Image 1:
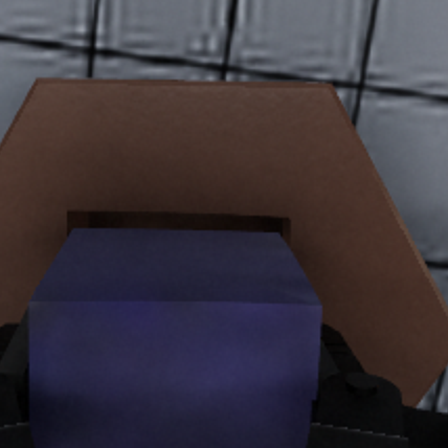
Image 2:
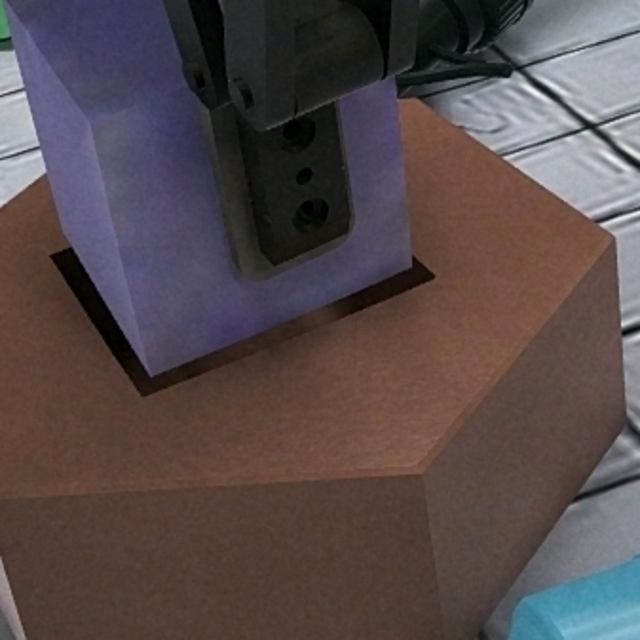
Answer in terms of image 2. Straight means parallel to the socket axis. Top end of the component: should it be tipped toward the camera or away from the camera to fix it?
away
